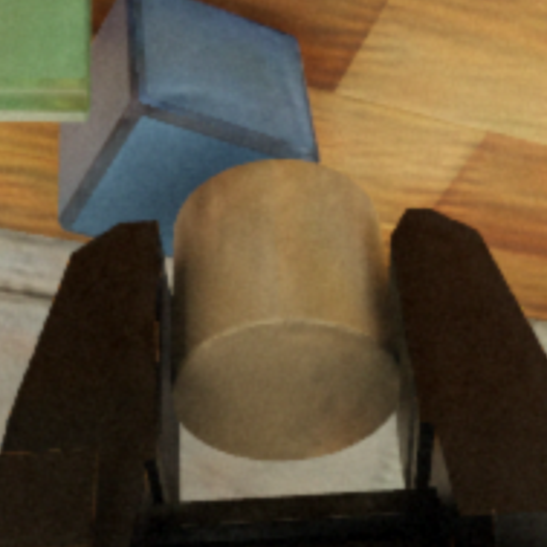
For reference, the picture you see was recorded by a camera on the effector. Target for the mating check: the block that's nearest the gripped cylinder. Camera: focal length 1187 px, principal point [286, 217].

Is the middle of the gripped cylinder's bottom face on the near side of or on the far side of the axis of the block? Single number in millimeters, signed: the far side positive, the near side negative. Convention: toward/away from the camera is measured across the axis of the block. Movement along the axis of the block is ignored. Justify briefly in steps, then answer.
Leading end at [277, 233], block at [188, 198]
Gap along the axis ≈ 9.9 mm
Pushed straight on, it lands at [269, 182]
Its miss has a component of 6.4 px to the near side
Scale that way ≈ 4.55 px/mm
Offset = 6.4 / 4.55 = 1.4 mm
Answer: -1.4
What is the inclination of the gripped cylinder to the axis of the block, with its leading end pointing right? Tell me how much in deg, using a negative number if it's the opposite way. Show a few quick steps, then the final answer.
Leading end at [277, 233]
20 mm back along its center line: [283, 342]
If it were straight, that would be at [294, 349]
The difference has a component of 10.1 px left
At about 7.66 px/mm, that's 10.1 / 7.66 = 1.3 mm
Its tail end leans asin(1.3 / 20) = 4° that way, so its leading end points right
Answer: 4
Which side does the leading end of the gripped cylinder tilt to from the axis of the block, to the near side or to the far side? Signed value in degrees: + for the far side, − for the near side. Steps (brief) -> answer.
Leading end at [277, 233]
20 mm back along its center line: [283, 342]
If it were straight, that would be at [294, 349]
The difference has a component of 7.2 px to the near side
At about 4.36 px/mm, that's 7.2 / 4.36 = 1.7 mm
Its tail end leans asin(1.7 / 20) = 5° that way, so its leading end points to the far side
Answer: 5
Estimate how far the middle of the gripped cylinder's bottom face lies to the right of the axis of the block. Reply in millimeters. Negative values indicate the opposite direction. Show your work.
Leading end at [277, 233], block at [188, 198]
Gap along the axis ≈ 9.9 mm
Pushed straight on, it lands at [269, 182]
Its miss has a component of 82.8 px right
Scale that way ≈ 6.78 px/mm
Offset = 82.8 / 6.78 = 12.2 mm
Answer: 12.2
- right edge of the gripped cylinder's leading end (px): [380, 226]
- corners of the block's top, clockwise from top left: [133, 103], [324, 161], [234, 277], [56, 233]
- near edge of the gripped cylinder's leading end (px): [271, 156]
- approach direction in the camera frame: [-0.12, -0.75, 0.65]
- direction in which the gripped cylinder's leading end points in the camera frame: [-0.05, -0.70, 0.71]
